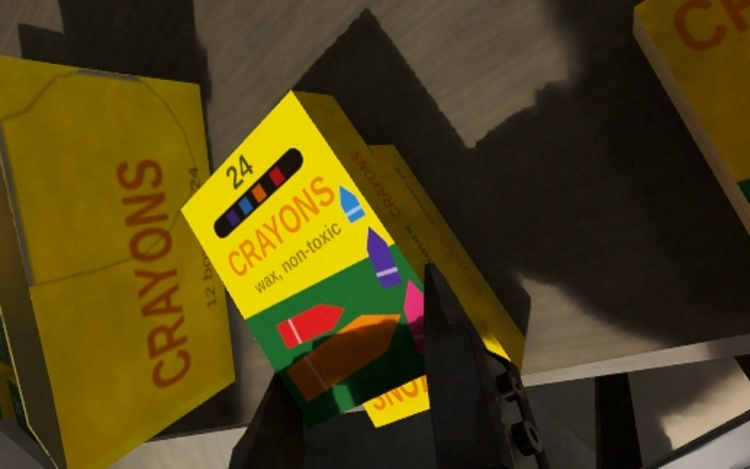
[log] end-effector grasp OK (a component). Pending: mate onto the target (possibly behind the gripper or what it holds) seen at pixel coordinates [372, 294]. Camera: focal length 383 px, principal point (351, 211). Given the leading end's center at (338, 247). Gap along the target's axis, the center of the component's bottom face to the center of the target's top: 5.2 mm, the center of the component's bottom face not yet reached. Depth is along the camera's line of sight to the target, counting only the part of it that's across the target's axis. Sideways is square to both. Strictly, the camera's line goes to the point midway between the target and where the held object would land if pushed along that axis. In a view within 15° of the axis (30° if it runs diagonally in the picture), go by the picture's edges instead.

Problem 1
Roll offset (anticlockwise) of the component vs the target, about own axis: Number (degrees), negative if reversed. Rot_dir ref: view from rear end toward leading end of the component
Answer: 1
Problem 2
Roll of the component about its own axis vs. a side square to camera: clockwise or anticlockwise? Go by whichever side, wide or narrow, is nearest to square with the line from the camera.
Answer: anticlockwise
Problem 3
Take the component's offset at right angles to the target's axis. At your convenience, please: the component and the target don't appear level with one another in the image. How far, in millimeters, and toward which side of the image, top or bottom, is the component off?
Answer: Toward the top, 23 mm
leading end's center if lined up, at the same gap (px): (365, 298)
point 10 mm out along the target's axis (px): (359, 303)
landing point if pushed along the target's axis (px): (345, 244)
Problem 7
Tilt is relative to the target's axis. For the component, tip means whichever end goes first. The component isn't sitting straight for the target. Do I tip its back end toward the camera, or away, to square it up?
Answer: Away
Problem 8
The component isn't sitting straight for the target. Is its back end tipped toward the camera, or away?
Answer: Toward
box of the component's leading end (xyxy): [229, 95, 484, 385]
